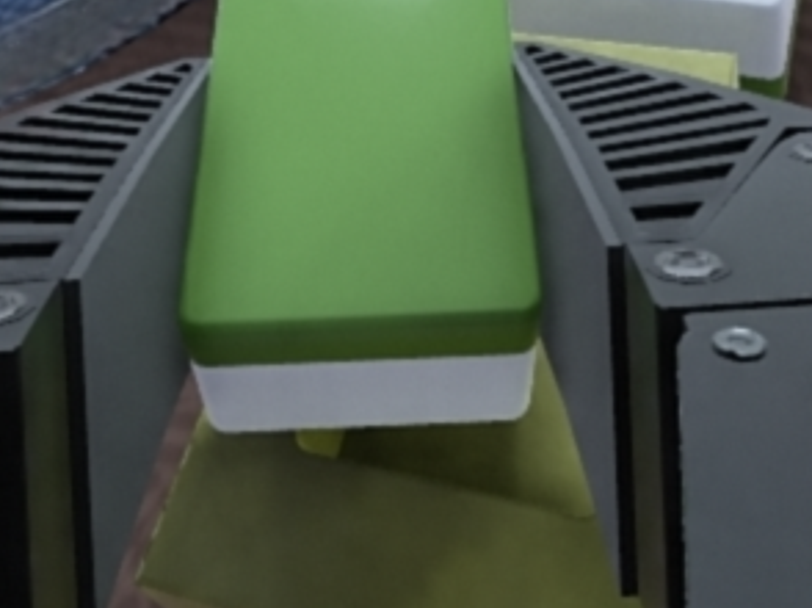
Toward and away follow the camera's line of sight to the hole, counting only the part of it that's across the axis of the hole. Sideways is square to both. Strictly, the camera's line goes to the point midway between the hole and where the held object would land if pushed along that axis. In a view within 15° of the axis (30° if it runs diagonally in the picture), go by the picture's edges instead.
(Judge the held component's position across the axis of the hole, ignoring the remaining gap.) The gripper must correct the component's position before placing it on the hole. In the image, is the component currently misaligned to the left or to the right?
To the left
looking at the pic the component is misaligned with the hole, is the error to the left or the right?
to the left
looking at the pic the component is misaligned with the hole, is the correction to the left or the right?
to the right
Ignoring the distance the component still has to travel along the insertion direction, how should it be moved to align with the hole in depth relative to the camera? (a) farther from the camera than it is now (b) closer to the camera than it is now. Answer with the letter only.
b
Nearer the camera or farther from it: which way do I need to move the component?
Nearer the camera.
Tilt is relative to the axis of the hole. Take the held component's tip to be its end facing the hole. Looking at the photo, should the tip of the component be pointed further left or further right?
It should be pointed further right.
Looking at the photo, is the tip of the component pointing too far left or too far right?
It's pointing too far left.
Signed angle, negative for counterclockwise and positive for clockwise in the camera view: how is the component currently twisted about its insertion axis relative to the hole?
-18°
